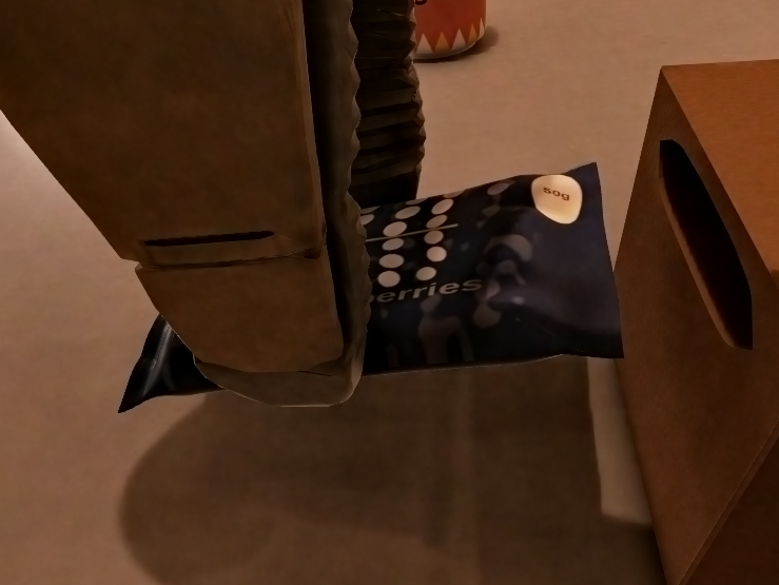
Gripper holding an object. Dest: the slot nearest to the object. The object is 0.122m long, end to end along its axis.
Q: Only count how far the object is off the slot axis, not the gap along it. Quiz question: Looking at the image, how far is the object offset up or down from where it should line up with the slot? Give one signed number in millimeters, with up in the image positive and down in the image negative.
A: -2.4 mm
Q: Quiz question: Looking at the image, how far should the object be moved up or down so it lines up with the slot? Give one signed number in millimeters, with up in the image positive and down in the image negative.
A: +2.4 mm
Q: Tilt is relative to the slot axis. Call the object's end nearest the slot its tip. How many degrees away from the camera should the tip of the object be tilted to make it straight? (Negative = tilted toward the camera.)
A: 11°
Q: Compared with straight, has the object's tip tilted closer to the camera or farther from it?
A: Closer to the camera.
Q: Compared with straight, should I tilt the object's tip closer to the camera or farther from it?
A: Farther from the camera.
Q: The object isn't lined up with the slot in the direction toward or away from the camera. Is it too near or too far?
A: Too far
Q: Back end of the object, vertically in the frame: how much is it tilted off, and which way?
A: 7°, down
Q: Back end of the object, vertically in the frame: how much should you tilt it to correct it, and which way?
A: 7°, up
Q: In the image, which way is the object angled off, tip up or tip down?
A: Tip up
